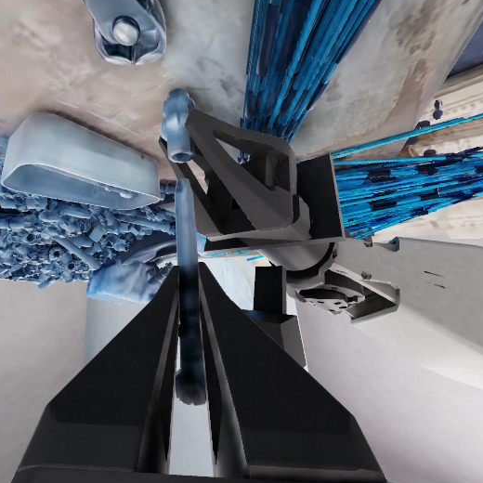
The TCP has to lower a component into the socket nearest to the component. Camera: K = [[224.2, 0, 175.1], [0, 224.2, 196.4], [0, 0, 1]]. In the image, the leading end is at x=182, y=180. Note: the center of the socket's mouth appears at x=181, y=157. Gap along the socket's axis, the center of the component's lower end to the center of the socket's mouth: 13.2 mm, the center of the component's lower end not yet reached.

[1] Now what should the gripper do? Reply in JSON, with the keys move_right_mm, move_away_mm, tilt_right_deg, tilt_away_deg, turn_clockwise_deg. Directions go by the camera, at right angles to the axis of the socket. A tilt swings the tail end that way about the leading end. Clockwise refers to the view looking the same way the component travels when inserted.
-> {"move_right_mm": 0.0, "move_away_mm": -2.4, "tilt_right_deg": 0, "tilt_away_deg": -1, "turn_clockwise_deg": 0}
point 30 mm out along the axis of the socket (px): x=184, y=208
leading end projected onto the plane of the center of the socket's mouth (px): x=181, y=159
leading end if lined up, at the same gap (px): x=182, y=178
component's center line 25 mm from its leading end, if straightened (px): x=185, y=224
